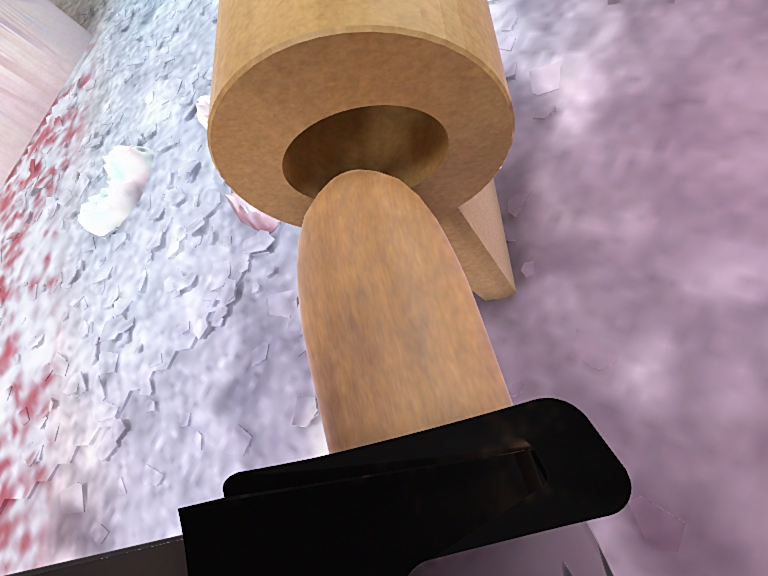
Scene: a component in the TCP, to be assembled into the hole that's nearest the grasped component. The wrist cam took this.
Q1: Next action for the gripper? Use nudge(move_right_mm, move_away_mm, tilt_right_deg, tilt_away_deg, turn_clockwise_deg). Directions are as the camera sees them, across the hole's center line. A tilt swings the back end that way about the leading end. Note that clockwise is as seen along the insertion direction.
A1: nudge(3.4, -2.1, -11, -2, 0)
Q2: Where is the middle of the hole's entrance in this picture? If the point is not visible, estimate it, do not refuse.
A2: [364, 161]
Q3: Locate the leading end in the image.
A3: [347, 180]
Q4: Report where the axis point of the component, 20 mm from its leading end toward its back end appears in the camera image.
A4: [375, 277]
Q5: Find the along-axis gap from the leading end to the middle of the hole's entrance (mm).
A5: 2
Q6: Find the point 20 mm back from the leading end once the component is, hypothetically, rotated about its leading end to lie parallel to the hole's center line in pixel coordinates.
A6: [352, 278]
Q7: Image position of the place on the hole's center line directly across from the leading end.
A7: [365, 172]
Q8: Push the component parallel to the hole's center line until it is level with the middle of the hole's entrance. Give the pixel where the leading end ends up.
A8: [346, 169]
